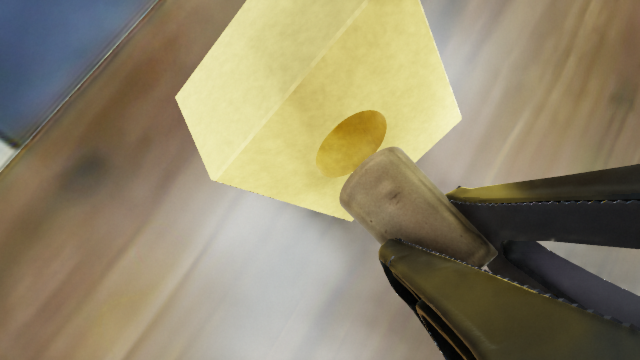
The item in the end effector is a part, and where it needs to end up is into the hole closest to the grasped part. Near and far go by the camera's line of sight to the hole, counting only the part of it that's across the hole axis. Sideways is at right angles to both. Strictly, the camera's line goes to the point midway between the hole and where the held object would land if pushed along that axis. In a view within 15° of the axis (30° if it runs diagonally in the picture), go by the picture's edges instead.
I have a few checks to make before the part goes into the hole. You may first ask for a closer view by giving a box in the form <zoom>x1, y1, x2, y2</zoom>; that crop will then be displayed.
<zoom>240, 70, 490, 320</zoom>
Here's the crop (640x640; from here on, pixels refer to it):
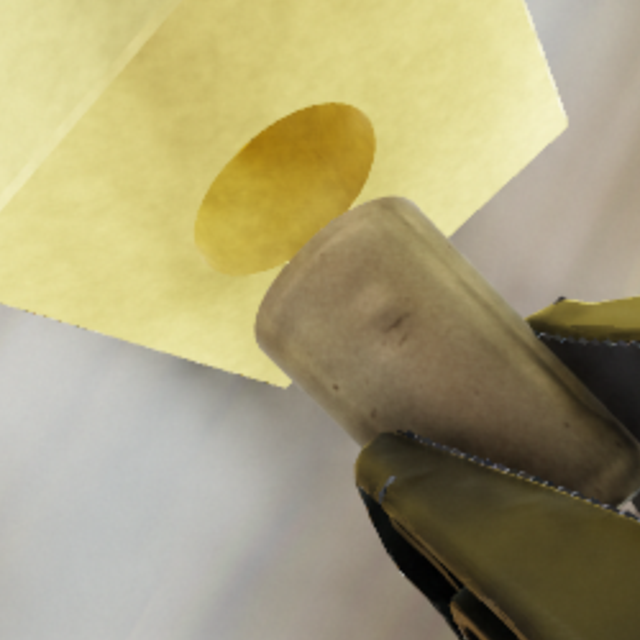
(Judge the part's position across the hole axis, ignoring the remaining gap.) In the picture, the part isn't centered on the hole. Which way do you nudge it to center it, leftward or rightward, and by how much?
Rightward, 1.9 mm
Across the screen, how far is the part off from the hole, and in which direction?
1.9 mm to the left
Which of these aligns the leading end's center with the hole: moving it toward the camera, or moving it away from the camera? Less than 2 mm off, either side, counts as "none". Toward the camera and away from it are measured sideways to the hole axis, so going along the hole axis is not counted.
none
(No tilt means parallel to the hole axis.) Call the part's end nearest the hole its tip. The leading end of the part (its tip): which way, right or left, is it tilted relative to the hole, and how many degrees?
Left, 3°
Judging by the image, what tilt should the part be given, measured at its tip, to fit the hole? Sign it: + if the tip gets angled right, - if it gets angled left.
3°
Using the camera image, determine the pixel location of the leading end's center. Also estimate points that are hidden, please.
(336, 278)
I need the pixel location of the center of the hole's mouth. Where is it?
(288, 196)
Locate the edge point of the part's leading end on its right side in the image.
(414, 204)
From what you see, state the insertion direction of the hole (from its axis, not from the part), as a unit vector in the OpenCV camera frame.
[-0.50, -0.68, 0.54]
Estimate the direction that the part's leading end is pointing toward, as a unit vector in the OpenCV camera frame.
[-0.55, -0.65, 0.52]
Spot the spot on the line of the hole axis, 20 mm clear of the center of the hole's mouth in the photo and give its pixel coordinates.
(404, 324)
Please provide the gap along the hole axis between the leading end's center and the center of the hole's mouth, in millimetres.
12.4
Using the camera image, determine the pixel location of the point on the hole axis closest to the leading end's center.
(356, 271)
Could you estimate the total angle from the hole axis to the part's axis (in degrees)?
4
